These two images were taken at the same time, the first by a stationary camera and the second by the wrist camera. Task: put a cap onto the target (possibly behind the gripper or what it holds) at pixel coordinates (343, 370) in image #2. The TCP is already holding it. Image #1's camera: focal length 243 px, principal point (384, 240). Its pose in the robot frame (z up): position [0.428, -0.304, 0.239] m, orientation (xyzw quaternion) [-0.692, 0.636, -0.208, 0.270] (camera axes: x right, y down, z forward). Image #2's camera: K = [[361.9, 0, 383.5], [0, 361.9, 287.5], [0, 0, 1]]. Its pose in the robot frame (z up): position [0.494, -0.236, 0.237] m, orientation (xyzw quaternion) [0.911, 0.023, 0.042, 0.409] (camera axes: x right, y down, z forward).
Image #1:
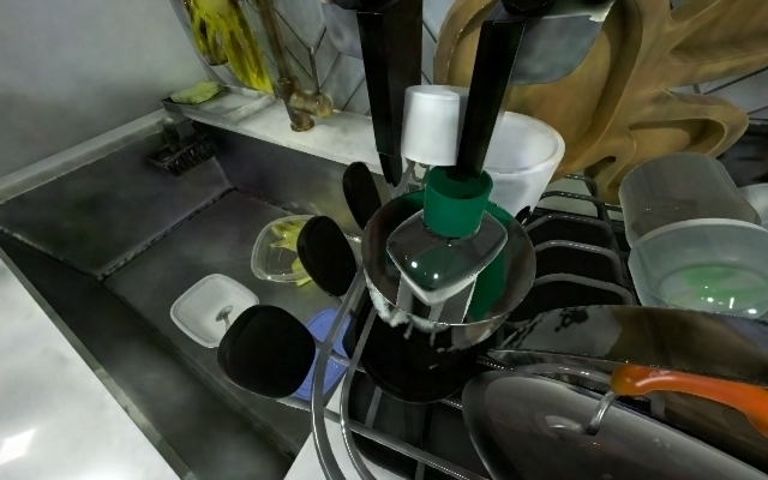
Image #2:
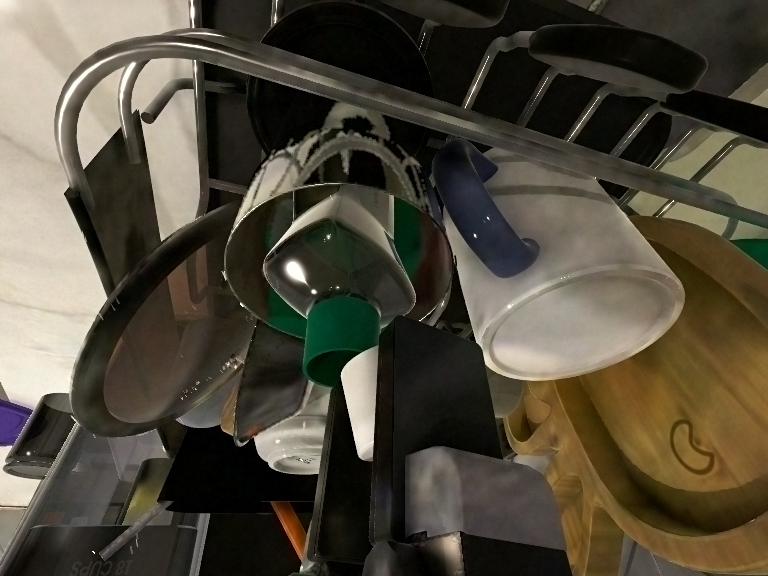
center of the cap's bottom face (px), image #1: (435, 152)
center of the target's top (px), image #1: (458, 179)
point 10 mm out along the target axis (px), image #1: (465, 150)
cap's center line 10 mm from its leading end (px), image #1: (440, 120)
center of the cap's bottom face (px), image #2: (389, 364)
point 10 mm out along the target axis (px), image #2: (342, 408)
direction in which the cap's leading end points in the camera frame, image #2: [-0.26, -0.78, 0.57]
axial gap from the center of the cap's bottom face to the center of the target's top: 2.7 mm
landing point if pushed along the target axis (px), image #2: (388, 354)
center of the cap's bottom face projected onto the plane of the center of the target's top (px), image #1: (434, 159)
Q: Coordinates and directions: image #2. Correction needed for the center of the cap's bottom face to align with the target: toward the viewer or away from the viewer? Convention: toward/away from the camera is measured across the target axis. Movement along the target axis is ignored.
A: away
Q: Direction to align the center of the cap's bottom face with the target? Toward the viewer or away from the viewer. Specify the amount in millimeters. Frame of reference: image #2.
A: away, 6.7 mm
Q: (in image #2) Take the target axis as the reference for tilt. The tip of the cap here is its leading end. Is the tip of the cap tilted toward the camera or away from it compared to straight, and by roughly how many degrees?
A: Toward the camera, 4.6°
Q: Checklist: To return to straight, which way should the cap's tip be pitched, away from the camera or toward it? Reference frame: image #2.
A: The tip should be pitched 4.6° away from the camera.
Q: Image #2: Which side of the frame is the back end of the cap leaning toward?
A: Right
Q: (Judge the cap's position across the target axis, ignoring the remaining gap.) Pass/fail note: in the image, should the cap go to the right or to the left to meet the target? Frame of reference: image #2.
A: To the left
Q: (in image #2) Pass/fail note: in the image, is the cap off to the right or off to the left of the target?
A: Off to the right
